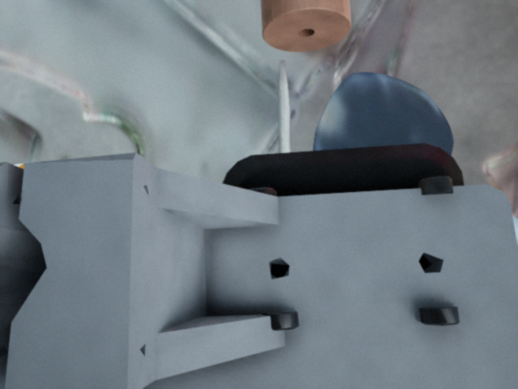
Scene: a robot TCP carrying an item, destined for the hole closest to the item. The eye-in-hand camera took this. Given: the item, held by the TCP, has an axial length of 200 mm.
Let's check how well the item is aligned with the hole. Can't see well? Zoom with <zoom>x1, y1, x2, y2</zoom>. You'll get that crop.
<zoom>220, 0, 360, 140</zoom>
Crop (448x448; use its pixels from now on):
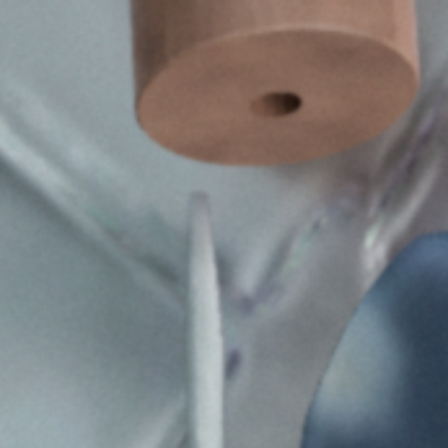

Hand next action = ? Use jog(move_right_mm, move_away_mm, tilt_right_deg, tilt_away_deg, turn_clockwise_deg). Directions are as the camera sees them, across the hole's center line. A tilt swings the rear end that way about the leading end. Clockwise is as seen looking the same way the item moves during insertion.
jog(12.1, -7.8, 1, 4, 0)
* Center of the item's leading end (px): [198, 195]
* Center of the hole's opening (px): [275, 105]
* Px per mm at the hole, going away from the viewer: 3.3
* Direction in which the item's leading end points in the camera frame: [-0.02, -0.99, 0.16]
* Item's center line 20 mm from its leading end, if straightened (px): [204, 324]
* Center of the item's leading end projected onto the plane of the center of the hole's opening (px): [195, 137]
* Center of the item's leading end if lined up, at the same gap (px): [279, 165]
